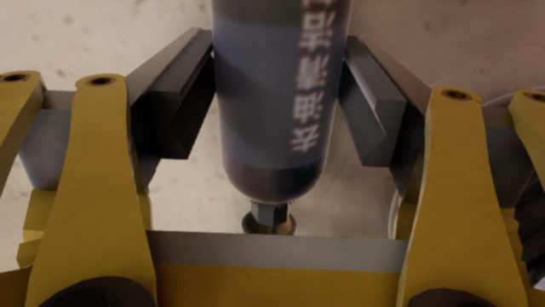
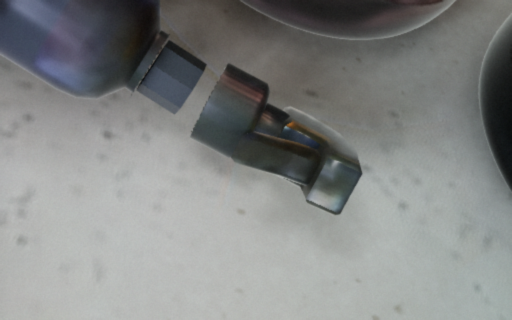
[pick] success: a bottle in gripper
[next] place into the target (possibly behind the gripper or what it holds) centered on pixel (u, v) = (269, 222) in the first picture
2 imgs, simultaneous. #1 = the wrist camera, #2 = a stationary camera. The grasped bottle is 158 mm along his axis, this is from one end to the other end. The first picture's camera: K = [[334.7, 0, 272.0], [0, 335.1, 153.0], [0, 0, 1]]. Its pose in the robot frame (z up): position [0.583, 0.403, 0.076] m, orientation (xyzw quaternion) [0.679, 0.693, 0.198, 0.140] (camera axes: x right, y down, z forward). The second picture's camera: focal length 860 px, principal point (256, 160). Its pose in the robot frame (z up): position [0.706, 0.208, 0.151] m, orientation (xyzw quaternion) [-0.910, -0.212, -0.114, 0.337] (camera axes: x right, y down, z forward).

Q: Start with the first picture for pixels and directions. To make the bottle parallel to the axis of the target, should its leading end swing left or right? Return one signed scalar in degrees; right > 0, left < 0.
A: 0.0

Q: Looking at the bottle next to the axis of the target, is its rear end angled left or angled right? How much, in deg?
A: 0.0 degrees

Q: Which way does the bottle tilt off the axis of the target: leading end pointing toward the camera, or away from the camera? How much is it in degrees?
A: 7.7 degrees away

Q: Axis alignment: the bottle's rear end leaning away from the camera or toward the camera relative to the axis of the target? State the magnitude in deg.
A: 7.7 degrees toward

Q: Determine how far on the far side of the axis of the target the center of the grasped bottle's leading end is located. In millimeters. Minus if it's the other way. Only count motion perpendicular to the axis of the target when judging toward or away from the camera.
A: 0
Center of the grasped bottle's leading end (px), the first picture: (270, 212)
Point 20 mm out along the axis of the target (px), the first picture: (270, 192)
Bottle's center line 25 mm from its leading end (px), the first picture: (272, 175)
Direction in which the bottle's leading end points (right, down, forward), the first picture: [-0.04, 0.82, 0.58]
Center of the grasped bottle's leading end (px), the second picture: (190, 89)
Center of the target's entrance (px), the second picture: (208, 100)
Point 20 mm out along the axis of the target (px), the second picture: (157, 73)
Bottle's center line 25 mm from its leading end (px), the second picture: (129, 50)
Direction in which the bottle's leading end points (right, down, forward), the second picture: [0.83, 0.53, 0.17]
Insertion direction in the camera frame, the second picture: [0.88, 0.46, 0.07]
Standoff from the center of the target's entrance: 7 mm
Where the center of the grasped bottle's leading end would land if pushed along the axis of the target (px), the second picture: (209, 99)
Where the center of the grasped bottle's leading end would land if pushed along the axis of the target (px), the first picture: (270, 222)
